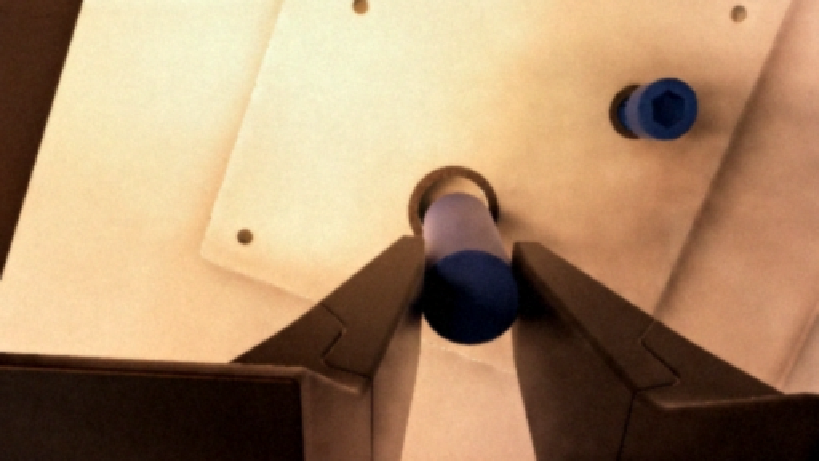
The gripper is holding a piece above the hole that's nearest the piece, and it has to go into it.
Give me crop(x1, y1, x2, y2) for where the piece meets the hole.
crop(350, 140, 540, 330)
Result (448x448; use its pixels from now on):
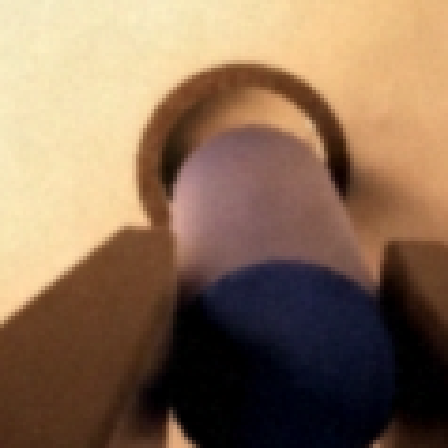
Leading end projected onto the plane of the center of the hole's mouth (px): (249, 194)
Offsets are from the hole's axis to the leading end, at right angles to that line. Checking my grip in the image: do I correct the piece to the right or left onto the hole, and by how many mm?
Left, 0.7 mm
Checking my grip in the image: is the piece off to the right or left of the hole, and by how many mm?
Right, 0.7 mm
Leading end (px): (253, 203)
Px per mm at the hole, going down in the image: 9.6
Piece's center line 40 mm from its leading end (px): (278, 332)
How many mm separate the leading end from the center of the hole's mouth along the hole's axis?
Hard to tell when looking along the axis: roughly 0 to 14 mm. A look from the side would help.
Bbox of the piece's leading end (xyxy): [172, 123, 334, 280]
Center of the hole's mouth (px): (242, 170)
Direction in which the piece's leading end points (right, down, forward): [0.03, -0.24, 0.97]
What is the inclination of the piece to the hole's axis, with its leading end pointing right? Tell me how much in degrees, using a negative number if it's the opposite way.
1
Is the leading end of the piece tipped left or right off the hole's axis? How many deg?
Right, 1°
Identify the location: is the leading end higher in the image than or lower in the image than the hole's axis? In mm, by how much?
Lower, 2.5 mm
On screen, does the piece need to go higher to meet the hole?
Yes
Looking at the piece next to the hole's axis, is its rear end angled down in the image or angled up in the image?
Down
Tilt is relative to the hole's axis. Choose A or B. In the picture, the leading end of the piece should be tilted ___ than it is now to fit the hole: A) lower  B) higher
A
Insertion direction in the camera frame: [0.01, -0.14, 0.99]
